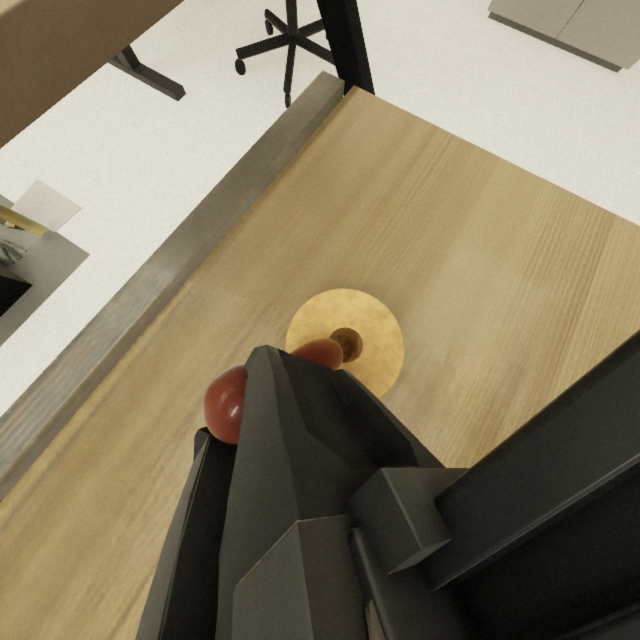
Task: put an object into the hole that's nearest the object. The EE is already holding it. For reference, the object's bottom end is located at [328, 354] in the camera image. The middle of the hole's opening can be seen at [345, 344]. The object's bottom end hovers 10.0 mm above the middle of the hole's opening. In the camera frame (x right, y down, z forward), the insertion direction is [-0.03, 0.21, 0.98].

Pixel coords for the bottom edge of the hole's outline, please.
[345, 362]
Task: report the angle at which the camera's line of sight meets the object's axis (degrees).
22
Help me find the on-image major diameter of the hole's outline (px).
36
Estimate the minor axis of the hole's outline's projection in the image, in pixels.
34
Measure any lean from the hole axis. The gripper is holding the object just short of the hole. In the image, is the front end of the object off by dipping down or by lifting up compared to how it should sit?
up
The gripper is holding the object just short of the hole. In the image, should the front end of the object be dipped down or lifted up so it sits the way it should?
down
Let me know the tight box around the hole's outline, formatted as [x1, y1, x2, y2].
[327, 327, 362, 362]
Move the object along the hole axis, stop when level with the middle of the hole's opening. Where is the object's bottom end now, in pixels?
[327, 355]
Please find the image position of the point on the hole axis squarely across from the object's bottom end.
[348, 342]
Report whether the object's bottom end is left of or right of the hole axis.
Left
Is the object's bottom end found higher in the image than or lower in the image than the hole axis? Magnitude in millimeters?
5.9 mm lower
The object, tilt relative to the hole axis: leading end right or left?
Right
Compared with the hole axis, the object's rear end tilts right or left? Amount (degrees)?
23 degrees left
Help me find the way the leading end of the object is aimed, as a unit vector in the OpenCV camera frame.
[0.37, -0.04, 0.93]
